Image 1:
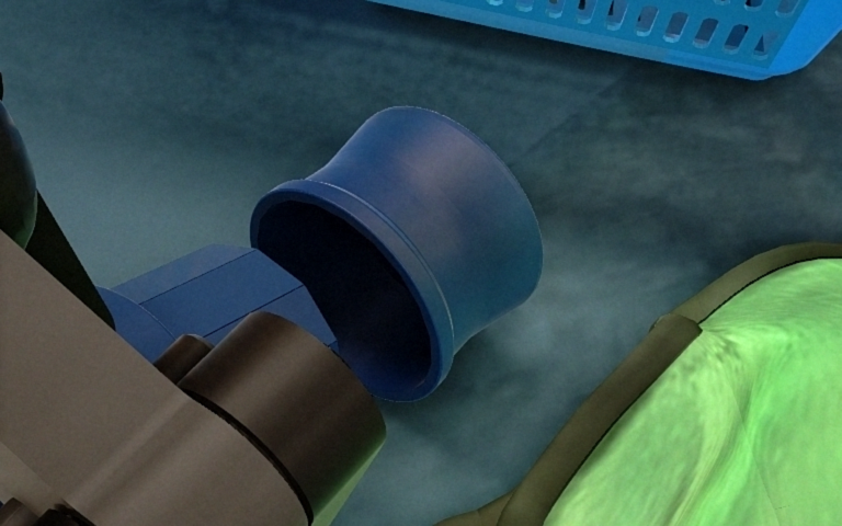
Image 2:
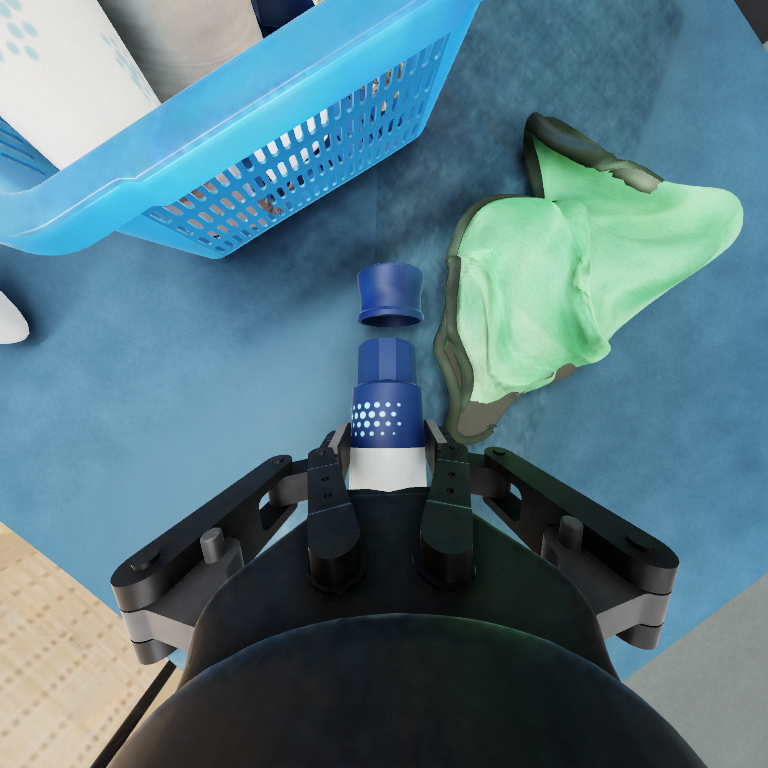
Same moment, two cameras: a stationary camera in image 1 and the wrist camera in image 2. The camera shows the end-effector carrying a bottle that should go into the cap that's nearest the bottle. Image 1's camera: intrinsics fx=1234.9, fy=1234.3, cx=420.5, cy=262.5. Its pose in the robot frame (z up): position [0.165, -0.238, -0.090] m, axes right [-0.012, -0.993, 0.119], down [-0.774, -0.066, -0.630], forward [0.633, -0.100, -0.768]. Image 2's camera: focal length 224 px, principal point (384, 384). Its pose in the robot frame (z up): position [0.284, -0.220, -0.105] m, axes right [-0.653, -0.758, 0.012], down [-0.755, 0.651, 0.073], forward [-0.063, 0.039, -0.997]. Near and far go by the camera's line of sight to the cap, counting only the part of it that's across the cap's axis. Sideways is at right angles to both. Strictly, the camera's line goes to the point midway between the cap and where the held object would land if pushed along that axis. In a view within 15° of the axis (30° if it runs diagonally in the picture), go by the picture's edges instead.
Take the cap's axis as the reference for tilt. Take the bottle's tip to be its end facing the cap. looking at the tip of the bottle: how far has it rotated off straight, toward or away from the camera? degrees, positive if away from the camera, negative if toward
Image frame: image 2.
+18°

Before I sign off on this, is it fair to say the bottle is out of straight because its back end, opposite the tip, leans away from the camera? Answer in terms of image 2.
No
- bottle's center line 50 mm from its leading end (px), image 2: (387, 417)
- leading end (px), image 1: (253, 353)

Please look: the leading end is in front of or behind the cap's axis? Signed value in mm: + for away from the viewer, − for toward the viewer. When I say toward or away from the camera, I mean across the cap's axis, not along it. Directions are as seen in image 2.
-0.1

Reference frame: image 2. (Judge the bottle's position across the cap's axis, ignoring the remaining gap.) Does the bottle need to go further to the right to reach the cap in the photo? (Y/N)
Y

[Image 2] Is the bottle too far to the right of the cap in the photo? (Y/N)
N
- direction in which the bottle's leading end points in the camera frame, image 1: [0.57, -0.32, 0.76]
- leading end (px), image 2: (386, 349)
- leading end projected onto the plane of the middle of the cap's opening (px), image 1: (329, 290)
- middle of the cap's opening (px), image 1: (341, 300)
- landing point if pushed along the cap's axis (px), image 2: (386, 321)

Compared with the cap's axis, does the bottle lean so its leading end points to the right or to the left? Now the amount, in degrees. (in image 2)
0°
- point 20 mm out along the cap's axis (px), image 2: (390, 349)
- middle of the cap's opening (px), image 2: (390, 321)
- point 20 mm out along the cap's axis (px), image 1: (265, 364)
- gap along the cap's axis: 20.0 mm

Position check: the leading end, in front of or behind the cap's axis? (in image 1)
behind
